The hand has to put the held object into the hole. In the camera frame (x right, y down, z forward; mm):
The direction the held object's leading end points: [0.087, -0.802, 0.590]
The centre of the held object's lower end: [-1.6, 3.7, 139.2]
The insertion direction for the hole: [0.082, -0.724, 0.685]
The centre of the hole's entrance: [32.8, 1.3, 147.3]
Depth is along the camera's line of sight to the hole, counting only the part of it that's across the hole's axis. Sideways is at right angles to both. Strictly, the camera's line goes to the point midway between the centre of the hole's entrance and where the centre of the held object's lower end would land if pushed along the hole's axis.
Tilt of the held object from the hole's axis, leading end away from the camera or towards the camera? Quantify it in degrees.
towards, 7 deg
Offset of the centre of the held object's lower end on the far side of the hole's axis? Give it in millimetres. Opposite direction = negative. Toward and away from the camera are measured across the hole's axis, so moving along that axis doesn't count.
-6.7
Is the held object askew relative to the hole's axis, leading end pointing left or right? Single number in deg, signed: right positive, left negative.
1
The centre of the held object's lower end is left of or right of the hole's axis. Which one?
left
